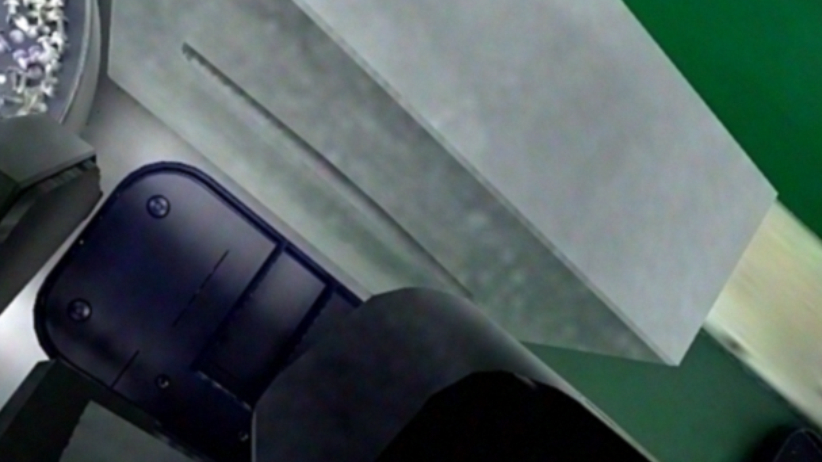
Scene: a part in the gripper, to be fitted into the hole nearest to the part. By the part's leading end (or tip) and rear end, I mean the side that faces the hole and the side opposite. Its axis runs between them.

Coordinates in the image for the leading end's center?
[310, 258]
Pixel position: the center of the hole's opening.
[345, 187]
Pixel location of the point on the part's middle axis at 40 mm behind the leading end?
[182, 441]
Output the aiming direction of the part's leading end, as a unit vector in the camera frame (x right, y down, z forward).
[0.56, -0.81, 0.14]
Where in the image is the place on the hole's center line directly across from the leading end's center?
[305, 244]
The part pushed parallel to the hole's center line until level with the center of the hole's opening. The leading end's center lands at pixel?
[347, 204]
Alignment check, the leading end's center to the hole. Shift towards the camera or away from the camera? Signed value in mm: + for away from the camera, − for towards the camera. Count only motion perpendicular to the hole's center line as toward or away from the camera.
-6.6
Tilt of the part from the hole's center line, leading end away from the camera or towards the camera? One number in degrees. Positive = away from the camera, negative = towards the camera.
1
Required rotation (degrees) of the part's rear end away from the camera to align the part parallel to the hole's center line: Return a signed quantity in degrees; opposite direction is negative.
1
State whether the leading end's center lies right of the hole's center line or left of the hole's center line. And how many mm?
right, 2.1 mm
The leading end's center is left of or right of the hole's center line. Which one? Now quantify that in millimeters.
right, 2.1 mm
